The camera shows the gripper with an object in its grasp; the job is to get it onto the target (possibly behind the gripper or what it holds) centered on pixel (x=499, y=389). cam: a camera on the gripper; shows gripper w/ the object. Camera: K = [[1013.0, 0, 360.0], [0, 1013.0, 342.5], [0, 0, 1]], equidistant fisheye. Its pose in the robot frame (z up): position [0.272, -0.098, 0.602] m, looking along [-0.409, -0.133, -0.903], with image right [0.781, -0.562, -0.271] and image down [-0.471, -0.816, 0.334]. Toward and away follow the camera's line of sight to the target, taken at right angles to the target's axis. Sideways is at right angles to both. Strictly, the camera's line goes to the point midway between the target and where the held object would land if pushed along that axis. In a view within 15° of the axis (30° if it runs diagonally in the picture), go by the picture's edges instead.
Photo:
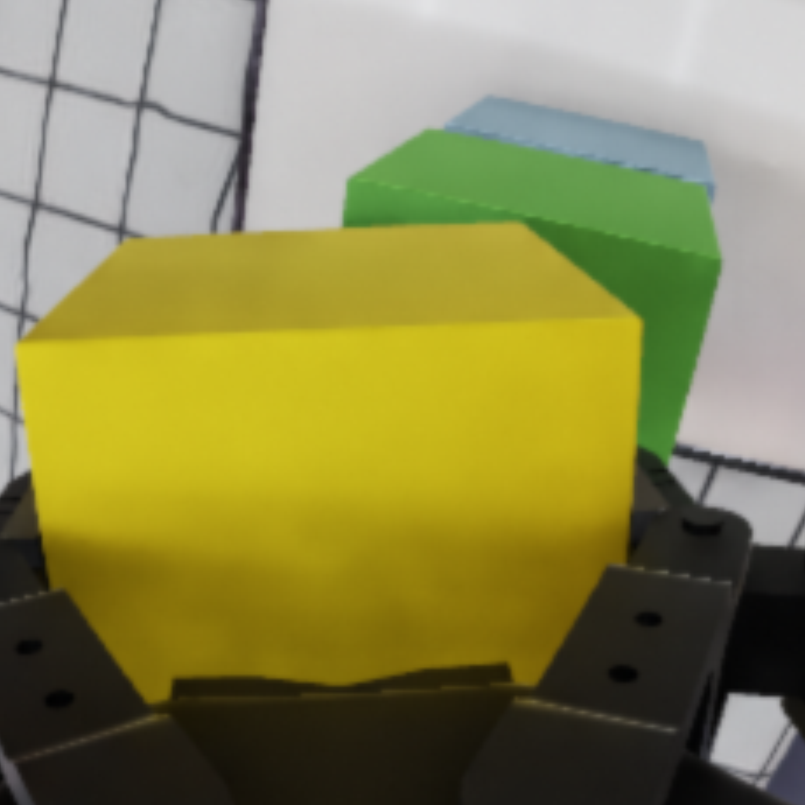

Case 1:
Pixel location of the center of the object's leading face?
(331, 417)
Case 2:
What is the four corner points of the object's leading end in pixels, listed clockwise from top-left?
(124, 237), (522, 221), (516, 574), (161, 590)
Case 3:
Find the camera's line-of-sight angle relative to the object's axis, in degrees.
20
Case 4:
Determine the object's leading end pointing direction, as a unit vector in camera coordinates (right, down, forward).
[-0.04, -0.27, 0.96]
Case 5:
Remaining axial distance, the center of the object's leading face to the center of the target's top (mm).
17.3 mm
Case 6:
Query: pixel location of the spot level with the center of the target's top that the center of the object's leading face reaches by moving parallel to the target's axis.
(357, 382)
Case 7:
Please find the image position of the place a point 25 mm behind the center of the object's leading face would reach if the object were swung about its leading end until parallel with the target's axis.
(285, 478)
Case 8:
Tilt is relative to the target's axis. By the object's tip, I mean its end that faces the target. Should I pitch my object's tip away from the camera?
No.
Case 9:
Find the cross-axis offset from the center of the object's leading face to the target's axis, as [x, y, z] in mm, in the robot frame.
[24.1, -15.3, 0.0]
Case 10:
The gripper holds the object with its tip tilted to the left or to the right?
The tip is tilted to the left.
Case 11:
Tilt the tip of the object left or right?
Right
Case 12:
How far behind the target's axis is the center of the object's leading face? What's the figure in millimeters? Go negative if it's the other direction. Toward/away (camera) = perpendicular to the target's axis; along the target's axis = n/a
13.9
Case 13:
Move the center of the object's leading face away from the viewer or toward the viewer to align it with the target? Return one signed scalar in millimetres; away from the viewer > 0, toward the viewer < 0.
-13.9
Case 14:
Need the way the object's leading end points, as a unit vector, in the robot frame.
[-0.30, 0.11, -0.95]
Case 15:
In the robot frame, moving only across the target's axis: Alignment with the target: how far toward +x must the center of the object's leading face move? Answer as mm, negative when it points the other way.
24.1
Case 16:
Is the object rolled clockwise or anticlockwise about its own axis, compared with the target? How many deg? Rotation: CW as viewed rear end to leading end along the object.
10 deg anticlockwise
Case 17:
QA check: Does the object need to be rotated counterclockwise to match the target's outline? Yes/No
No
